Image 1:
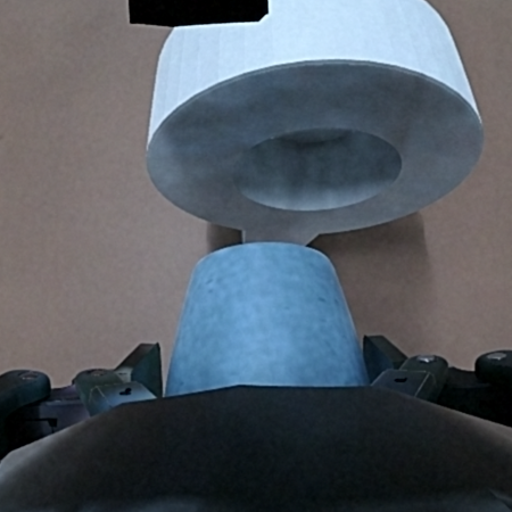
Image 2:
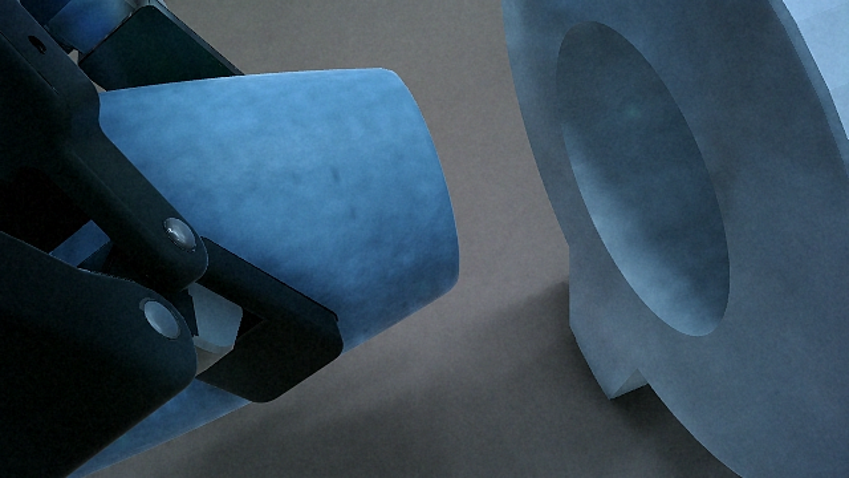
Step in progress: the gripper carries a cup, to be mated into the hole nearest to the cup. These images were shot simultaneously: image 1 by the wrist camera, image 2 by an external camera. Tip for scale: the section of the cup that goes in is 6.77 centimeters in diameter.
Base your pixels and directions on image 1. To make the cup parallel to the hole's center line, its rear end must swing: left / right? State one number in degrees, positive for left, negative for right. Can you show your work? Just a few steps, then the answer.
Leading end at (262, 271)
30 mm back along its center line: (266, 348)
If it were straight, that would be at (264, 350)
The difference has a component of 2.2 px right
At about 2.79 px/mm, that's 2.2 / 2.79 = 0.8 mm
Its rear end leans asin(0.8 / 30) = 2° that way, so its leading end points left
So: 2
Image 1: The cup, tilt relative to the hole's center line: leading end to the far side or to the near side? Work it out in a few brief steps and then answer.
If it were straight, the cup would be seen about 74° from end-on
It's seen about 67° from end-on
Its rear end leans 74 - 67 = 7° to the near side, so its leading end points to the far side
So: Far side
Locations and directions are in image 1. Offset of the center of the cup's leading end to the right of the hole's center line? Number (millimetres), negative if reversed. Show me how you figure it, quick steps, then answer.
Leading end at (262, 271), hole at (317, 175)
Gap along the axis ≈ 40.4 mm
Pushed straight in, it lands at (260, 177)
Its miss has a component of 56.8 px left
Scale that way ≈ 2.42 px/mm
Offset = 56.8 / 2.42 = 23.5 mm
So: -23.5
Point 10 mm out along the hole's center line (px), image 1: (319, 197)
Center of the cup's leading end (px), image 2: (420, 179)
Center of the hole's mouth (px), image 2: (629, 182)
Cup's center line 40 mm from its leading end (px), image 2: (252, 231)
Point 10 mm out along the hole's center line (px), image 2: (587, 199)
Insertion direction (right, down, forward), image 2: [0.93, -0.37, 0.07]
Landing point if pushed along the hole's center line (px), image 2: (578, 118)
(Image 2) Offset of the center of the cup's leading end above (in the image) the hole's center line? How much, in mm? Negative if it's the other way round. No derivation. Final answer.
17.7
